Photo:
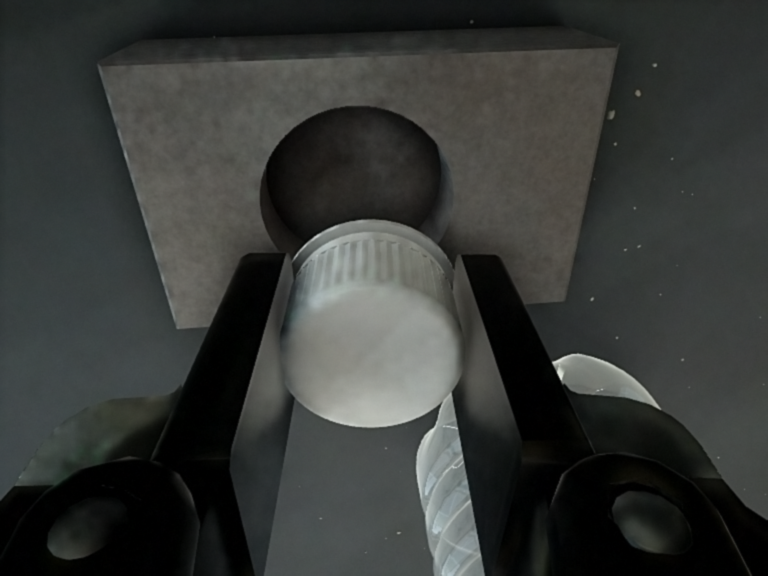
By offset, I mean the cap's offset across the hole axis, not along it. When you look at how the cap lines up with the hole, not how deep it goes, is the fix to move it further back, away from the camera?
No
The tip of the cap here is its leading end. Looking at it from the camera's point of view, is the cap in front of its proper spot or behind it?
behind
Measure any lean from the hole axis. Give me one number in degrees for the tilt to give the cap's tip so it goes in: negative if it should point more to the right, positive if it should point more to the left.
+4°
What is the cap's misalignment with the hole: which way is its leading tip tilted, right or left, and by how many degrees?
Right, 4 degrees
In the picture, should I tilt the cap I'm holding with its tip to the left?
Yes
